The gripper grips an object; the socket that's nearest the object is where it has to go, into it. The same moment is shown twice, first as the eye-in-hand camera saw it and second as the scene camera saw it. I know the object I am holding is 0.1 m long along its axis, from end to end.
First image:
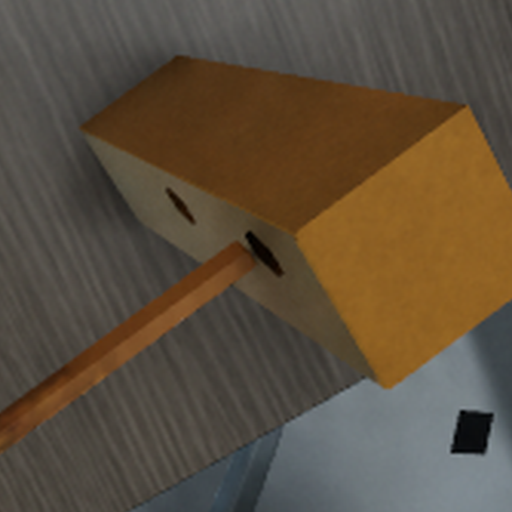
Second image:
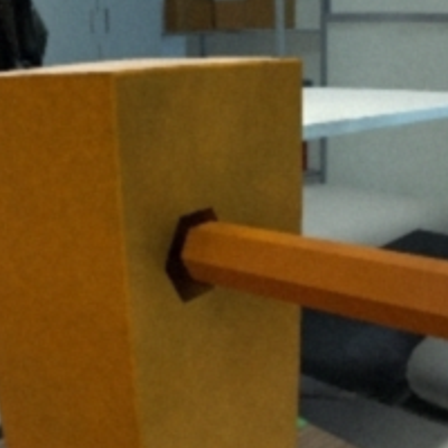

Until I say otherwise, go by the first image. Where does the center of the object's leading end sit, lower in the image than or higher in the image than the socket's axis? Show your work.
Leading end at [246, 252], socket at [264, 254]
Gap along the axis ≈ 3.5 mm
Pushed straight in, it lands at [260, 242]
Its miss has a component of 11.2 px up in the image
Scale that way ≈ 5.04 px/mm
Offset = 11.2 / 5.04 = 2.2 mm
So: higher

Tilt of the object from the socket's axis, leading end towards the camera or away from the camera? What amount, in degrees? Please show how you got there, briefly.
If it were straight, the object would be seen about 78° from end-on
It's seen about 75° from end-on
Its back end leans 78 - 75 = 3° towards the camera, so its leading end points away from the camera
So: away, 3°

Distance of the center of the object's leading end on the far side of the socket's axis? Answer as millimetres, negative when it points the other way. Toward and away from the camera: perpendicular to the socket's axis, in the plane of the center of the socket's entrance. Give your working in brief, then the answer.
The first image: leading end at [246, 252], socket at [264, 254]
The second image: leading end at [197, 249], socket at [197, 254]
Let g be the gap along the axis, d the offset away from the first image's camera, and s the offset downward in the first image
s ≈ -2.2 mm
In the first image it looks 2.5 mm out along the axis: 0.98 g + 0.22 d = 2.5
In the second image it looks -0.7 mm across the axis (down is positive): 0.62 d - 0.79 s = -0.7
Solving: g = 3.4 mm, d = -3.9 mm
So: -3.9

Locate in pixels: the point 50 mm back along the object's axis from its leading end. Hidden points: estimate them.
[45, 402]

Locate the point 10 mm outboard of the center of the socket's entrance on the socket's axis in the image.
[224, 283]

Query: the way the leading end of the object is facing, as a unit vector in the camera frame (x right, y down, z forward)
[0.81, -0.58, 0.08]

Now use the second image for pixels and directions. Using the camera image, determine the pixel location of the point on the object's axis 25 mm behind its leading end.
[381, 283]

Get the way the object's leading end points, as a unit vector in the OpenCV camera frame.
[-0.75, -0.15, 0.64]

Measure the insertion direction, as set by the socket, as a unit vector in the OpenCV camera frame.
[-0.77, -0.20, 0.60]

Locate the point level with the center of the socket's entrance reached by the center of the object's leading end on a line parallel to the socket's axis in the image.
[176, 244]

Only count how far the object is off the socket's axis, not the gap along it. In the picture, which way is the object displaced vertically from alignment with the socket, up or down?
Up
